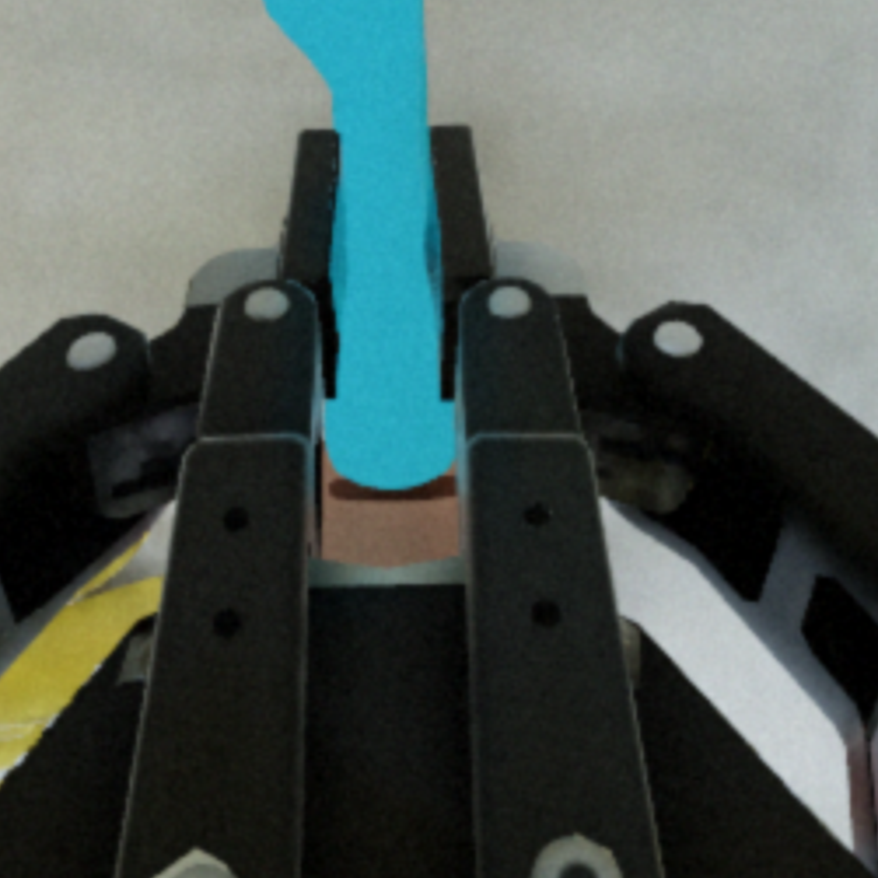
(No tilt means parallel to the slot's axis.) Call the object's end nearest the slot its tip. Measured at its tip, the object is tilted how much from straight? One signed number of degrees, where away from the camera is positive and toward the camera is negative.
+14°
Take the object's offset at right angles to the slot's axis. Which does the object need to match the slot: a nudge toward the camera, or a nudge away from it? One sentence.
It needs a nudge away from the camera.
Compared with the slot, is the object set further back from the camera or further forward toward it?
Further forward
